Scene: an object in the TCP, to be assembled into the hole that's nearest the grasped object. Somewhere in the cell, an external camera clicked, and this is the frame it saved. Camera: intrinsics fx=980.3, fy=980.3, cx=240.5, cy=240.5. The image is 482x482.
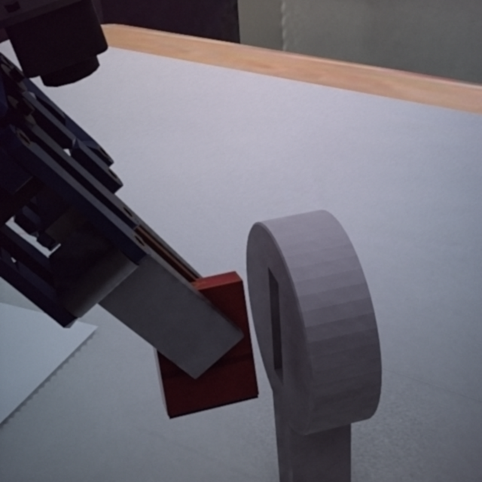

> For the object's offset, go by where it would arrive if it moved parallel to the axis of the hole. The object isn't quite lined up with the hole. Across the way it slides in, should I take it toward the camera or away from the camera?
away
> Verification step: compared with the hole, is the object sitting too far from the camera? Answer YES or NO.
NO
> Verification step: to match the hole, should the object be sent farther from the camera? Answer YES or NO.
YES
